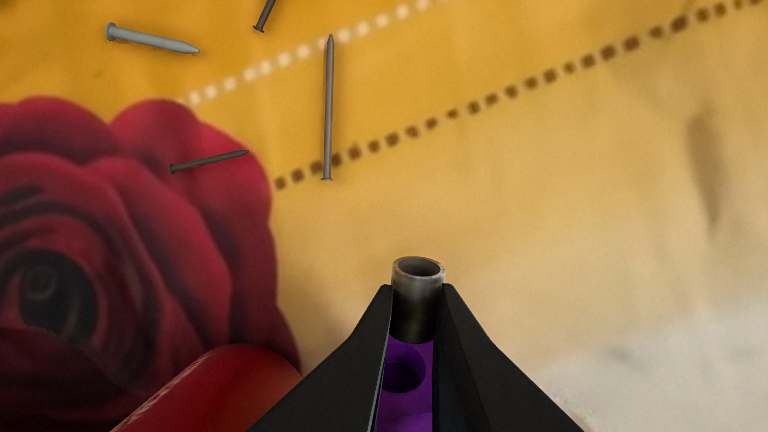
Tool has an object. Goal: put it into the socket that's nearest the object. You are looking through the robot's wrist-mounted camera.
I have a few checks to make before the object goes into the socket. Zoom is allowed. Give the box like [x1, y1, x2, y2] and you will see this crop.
[330, 210, 540, 420]
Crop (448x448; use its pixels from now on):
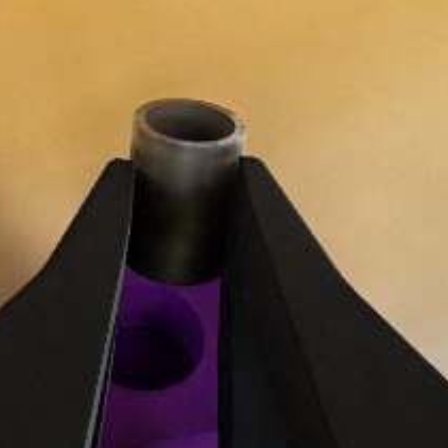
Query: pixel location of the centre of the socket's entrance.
(144, 335)
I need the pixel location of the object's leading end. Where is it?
(174, 255)
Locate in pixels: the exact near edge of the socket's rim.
(135, 390)
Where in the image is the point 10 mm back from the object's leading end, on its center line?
(182, 189)
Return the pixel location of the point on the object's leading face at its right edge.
(228, 262)
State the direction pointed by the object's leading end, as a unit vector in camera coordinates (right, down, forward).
[-0.08, 0.94, 0.32]
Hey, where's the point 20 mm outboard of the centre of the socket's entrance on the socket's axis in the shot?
(155, 247)
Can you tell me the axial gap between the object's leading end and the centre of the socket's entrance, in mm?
16 mm
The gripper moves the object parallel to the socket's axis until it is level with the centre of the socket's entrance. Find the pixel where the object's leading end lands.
(164, 323)
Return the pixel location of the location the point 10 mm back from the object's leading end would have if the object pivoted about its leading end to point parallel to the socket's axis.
(181, 206)
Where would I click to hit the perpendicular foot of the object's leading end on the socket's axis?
(152, 266)
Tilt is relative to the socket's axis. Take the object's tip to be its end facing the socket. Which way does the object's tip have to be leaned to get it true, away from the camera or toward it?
Away
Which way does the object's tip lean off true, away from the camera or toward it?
Toward
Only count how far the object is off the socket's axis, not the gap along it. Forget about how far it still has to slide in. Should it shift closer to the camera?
Yes
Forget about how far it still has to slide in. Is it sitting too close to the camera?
No
